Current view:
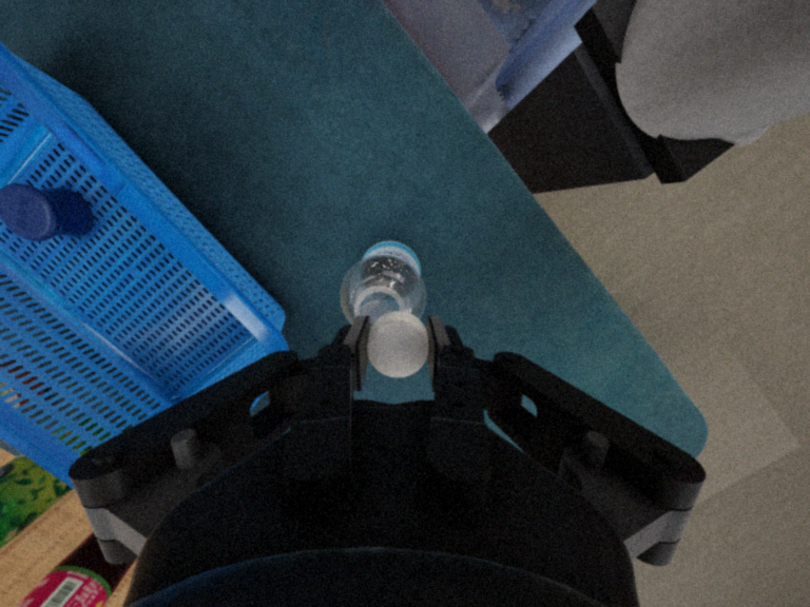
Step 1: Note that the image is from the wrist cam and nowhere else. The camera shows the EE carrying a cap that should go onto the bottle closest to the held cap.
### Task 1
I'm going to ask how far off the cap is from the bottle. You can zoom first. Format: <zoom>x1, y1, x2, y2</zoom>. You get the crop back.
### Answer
<zoom>340, 230, 480, 370</zoom>
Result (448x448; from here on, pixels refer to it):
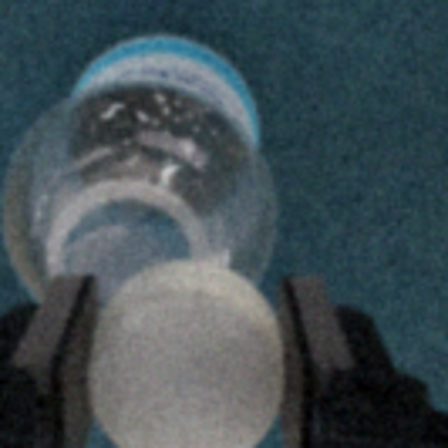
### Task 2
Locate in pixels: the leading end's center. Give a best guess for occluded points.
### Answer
(188, 350)
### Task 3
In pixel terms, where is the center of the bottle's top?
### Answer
(120, 293)
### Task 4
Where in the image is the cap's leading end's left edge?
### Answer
(96, 335)
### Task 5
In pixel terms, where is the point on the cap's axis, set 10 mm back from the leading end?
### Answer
(186, 369)
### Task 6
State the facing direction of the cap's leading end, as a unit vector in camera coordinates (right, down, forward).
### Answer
[0.00, -0.18, 0.98]
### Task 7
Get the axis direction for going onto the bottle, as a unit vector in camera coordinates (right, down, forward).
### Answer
[0.00, -0.30, 0.95]
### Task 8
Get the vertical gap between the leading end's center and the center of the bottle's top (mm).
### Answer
10
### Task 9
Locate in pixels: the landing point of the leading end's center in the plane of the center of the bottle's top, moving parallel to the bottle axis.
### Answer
(189, 326)
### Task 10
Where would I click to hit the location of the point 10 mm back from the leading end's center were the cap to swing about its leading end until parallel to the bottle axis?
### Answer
(186, 376)
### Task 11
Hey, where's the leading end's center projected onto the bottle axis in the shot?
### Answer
(114, 314)
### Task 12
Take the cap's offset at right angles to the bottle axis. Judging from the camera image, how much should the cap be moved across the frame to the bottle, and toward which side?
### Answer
13 mm toward the left
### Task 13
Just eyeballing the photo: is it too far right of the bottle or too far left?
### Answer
It's too far right.
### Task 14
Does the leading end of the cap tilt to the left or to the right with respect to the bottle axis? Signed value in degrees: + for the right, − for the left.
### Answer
0.9
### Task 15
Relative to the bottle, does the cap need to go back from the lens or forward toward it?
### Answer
Forward toward the lens, 4 mm.
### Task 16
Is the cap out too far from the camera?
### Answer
Yes
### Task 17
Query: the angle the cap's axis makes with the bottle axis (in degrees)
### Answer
7.0
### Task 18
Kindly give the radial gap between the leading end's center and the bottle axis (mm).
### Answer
14
